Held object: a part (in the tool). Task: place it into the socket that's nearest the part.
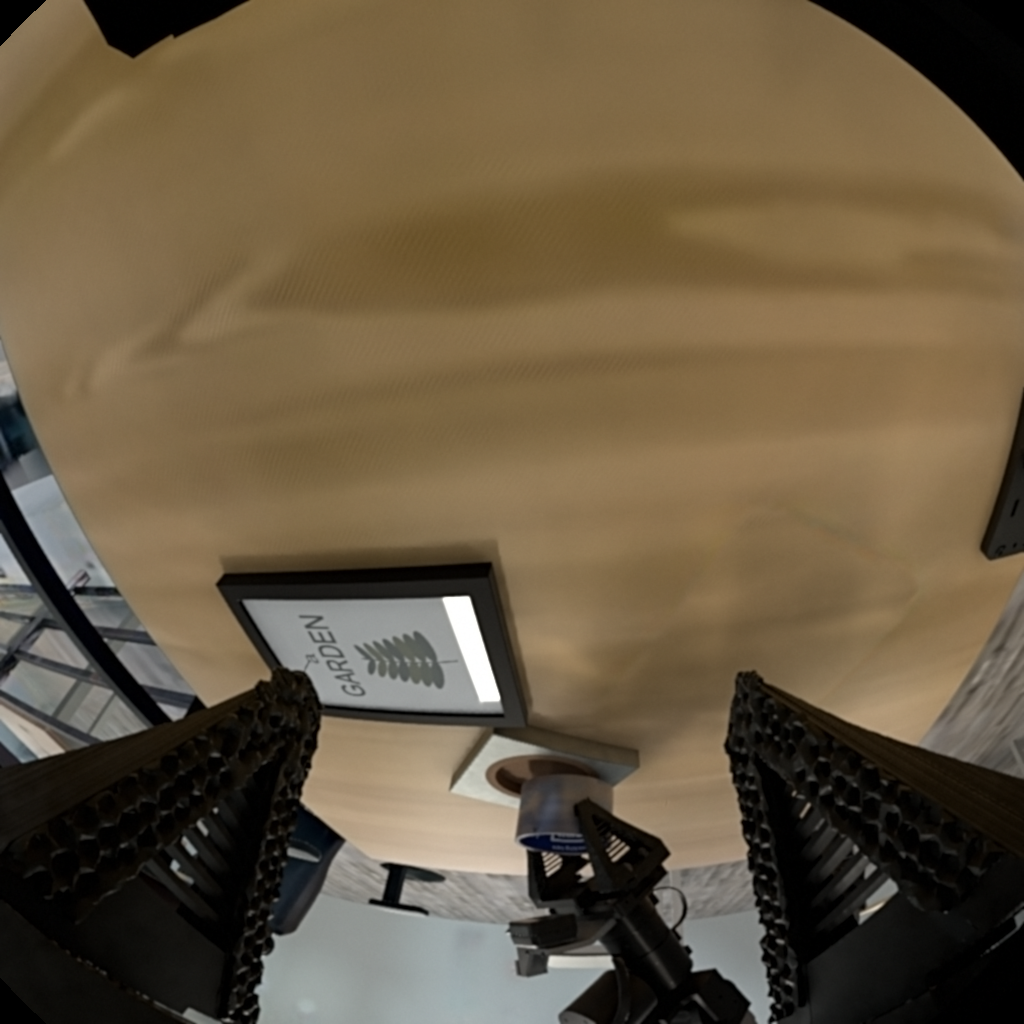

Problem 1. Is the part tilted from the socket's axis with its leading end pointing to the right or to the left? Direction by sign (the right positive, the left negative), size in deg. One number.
2
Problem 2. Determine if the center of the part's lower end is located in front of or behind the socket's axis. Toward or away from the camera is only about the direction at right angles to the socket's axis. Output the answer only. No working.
Behind
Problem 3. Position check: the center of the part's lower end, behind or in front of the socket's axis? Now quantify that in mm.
Behind, 12.0 mm
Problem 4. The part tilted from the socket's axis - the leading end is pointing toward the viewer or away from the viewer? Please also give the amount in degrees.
Toward, 4°
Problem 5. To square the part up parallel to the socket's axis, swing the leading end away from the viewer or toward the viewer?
Away
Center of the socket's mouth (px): [542, 780]
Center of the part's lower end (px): [567, 791]
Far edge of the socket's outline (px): [542, 798]
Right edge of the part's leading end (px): [613, 792]
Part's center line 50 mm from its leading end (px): [563, 841]
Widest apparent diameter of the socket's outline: 95 px
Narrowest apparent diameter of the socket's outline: 39 px
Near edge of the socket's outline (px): [542, 759]
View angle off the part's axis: 70°
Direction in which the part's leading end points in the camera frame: [0.13, -0.59, 0.79]
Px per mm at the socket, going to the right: 1.1
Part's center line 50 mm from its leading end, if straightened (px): [565, 840]
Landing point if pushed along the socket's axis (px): [567, 786]
